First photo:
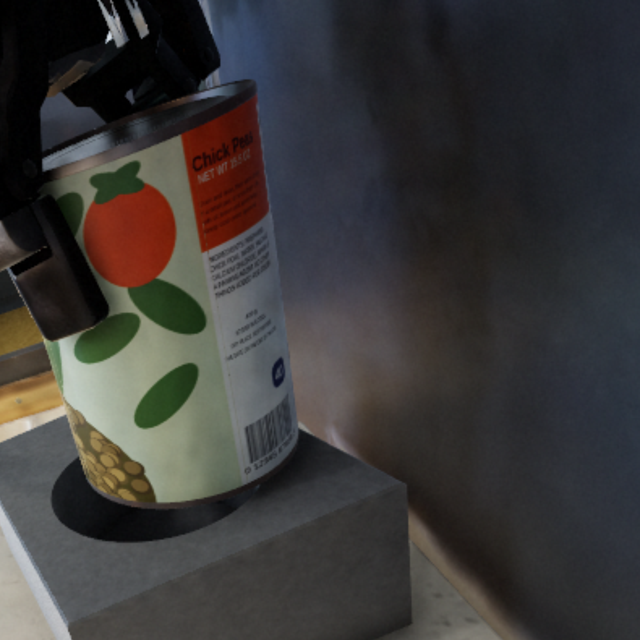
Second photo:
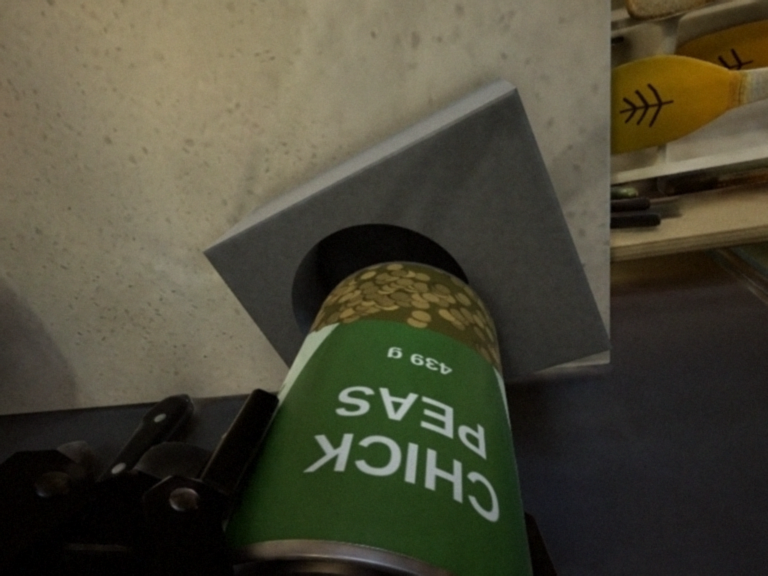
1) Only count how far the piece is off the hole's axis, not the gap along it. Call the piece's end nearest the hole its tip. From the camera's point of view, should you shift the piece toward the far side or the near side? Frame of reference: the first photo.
The near side

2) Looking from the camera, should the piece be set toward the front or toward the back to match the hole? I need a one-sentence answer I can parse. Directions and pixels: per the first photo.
It should be set toward the front.

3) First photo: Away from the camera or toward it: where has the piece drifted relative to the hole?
Away from it

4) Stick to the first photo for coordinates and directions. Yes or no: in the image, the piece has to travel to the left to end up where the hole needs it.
Yes

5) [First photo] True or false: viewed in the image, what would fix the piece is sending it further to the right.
False
